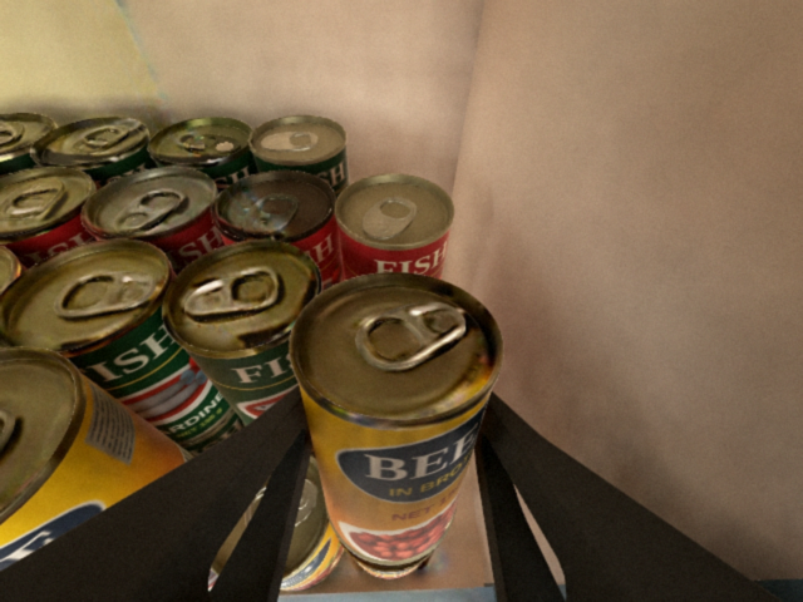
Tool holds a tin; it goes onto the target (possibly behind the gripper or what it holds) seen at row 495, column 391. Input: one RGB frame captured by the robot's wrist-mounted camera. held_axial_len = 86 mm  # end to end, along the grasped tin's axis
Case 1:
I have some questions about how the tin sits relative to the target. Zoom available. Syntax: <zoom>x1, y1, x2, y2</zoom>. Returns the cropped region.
<zoom>190, 222, 570, 602</zoom>
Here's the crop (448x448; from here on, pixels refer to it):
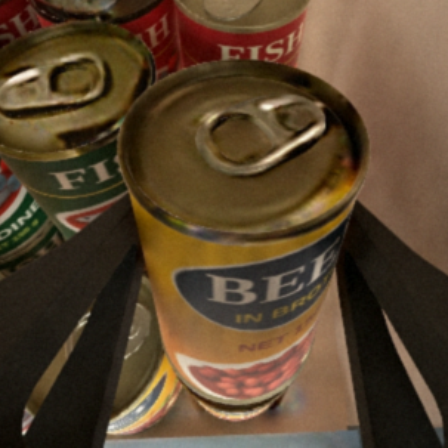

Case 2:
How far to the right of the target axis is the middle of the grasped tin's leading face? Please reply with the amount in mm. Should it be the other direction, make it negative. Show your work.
Lower end at (238, 312), target at (237, 322)
Gap along the axis ≈ 14.7 mm
Pushed straight on, it lands at (238, 322)
Its miss has a component of 0.3 px to the right
Scale that way ≈ 2.72 px/mm
Offset = 0.3 / 2.72 = 0.1 mm
So: +0.1

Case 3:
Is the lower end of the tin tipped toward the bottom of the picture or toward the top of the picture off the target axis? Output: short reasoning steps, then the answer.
Lower end at (238, 312)
50 mm back along its center line: (241, 226)
If it were straight, that would be at (240, 264)
The difference has a component of 39.3 px toward the top of the picture
At about 3.85 px/mm, that's 39.3 / 3.85 = 10.2 mm
Its rear end leans asin(10.2 / 50) = 12° that way, so its lower end points toward the bottom of the picture
So: Down

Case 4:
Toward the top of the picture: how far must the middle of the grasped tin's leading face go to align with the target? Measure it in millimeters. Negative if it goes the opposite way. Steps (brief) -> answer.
Lower end at (238, 312), target at (237, 322)
Gap along the axis ≈ 14.7 mm
Pushed straight on, it lands at (238, 322)
Its miss has a component of 0.2 px toward the top of the picture
Scale that way ≈ 3.03 px/mm
Offset = 0.2 / 3.03 = 0.1 mm
So: -0.1
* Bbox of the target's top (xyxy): [164, 249, 308, 412]
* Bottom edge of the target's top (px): (236, 413)
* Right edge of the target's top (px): (310, 322)
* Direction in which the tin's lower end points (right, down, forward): [-0.03, 0.78, 0.62]
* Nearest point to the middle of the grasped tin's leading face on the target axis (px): (238, 312)
